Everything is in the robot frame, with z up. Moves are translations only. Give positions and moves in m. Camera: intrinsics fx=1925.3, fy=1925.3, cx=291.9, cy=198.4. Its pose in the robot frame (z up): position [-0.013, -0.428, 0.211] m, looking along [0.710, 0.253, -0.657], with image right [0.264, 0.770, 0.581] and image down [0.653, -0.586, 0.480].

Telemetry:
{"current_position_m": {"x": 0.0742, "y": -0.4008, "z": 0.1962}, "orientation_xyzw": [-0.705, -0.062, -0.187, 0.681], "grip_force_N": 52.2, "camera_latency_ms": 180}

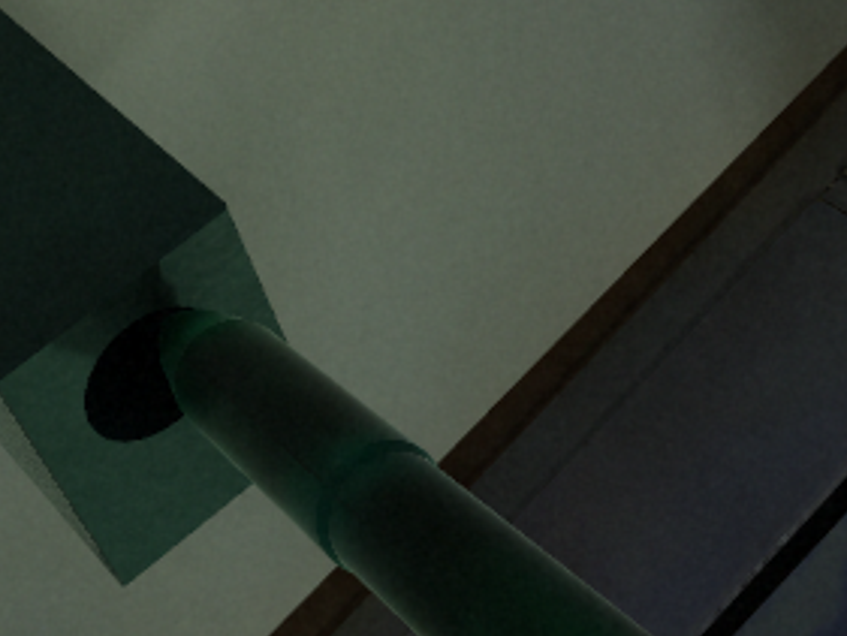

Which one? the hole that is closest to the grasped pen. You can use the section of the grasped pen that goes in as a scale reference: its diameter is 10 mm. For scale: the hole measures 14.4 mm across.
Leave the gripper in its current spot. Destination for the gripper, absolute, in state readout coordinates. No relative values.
{"x": 0.0742, "y": -0.4008, "z": 0.1962}

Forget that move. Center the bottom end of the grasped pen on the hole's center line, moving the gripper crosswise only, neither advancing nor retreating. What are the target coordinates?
{"x": 0.0791, "y": -0.4042, "z": 0.1962}

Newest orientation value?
[-0.705, -0.062, -0.187, 0.681]
